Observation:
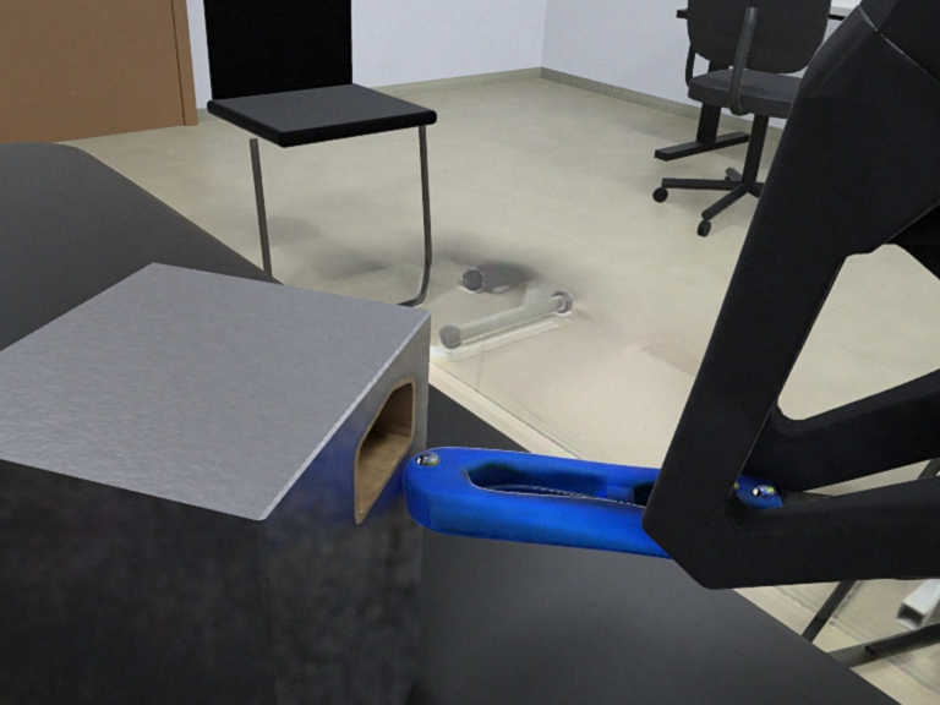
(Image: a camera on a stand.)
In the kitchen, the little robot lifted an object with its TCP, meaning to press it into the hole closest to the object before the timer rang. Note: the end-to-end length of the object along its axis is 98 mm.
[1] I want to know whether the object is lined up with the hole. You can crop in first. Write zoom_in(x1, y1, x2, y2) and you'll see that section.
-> zoom_in(290, 210, 770, 690)
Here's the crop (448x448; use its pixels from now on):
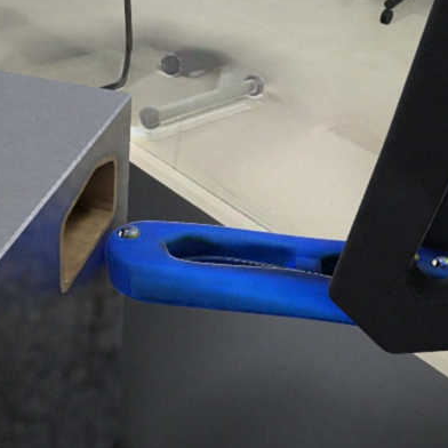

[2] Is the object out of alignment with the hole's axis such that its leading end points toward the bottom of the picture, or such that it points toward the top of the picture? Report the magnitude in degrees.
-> down, 6°

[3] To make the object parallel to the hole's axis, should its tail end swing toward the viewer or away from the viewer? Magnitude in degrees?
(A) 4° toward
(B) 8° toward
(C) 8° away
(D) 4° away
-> D

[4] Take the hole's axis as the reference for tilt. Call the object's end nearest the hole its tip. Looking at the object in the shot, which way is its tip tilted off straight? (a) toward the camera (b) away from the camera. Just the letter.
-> b

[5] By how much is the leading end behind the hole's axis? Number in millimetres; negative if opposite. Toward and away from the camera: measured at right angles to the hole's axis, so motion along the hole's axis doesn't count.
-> 13.9

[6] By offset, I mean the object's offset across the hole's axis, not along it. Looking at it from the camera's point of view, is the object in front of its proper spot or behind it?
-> behind
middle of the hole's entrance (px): [91, 212]
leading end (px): [108, 253]
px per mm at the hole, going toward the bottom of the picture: 5.8
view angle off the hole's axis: 73°
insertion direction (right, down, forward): [-0.96, -0.17, 0.22]
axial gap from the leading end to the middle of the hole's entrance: 0.9 mm
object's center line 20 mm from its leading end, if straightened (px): [211, 276]
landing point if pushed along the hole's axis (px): [104, 252]
